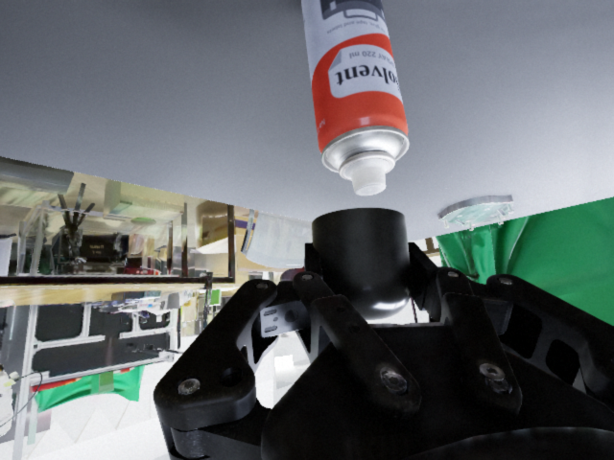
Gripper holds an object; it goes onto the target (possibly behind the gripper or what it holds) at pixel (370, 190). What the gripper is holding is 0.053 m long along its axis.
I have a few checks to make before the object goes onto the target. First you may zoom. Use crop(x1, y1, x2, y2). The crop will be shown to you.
crop(270, 180, 450, 360)
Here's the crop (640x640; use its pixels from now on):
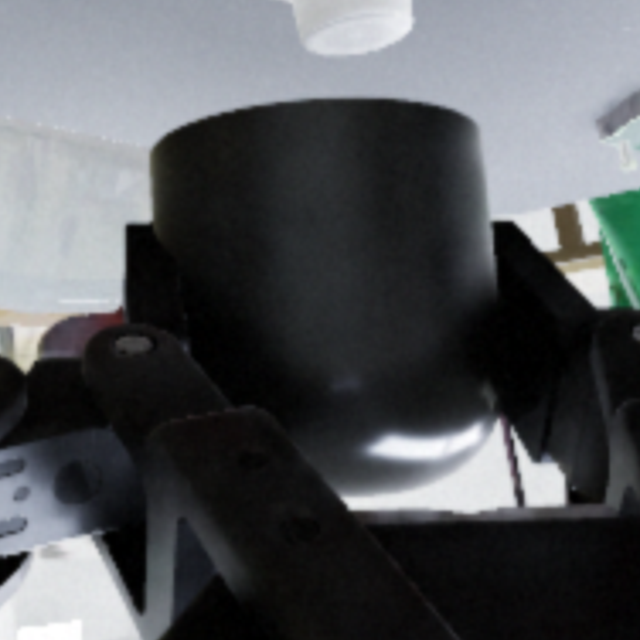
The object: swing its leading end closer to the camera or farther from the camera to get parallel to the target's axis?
closer
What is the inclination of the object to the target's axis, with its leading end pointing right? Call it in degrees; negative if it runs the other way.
4
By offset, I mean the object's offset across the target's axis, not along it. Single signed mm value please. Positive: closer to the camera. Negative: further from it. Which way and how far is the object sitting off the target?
-2.8
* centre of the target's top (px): x=357, y=37
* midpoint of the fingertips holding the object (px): x=309, y=266
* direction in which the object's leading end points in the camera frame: [-0.02, -0.97, 0.26]
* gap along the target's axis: 16.6 mm
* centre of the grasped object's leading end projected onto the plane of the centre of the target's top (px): x=297, y=53
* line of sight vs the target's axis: 70 deg
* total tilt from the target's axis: 4 deg
